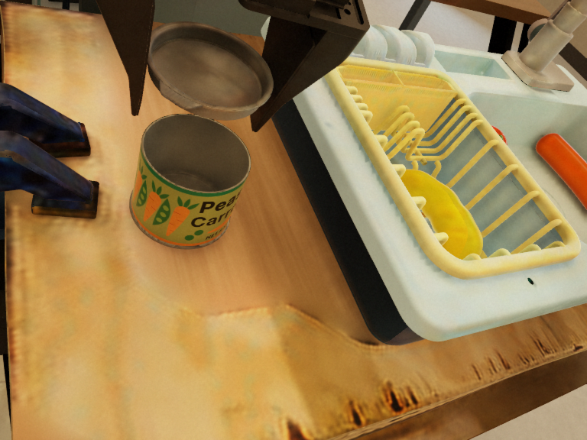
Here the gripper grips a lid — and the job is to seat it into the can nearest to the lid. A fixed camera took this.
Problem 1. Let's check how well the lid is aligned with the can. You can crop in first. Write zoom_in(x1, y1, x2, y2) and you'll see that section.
zoom_in(60, 10, 300, 250)
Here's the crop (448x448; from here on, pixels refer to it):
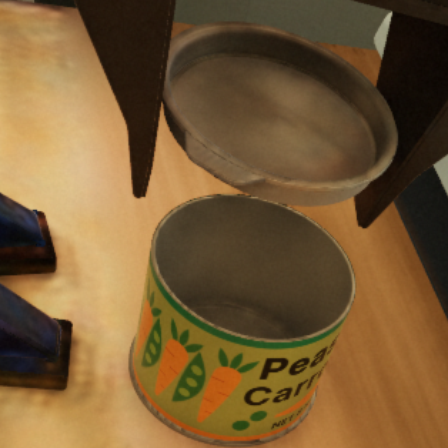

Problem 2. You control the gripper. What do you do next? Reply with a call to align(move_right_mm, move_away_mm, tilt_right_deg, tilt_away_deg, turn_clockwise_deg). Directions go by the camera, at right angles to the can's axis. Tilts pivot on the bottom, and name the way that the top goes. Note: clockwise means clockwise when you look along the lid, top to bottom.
align(5.8, -5.6, -2, 2, 0)
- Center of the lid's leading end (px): [274, 128]
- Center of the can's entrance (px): [257, 263]
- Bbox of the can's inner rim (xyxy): [156, 195, 351, 338]
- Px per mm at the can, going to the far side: 2.2

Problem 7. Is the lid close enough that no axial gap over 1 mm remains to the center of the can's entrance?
No
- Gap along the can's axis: 44.9 mm
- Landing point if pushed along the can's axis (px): [242, 246]
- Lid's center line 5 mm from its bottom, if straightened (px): [279, 113]
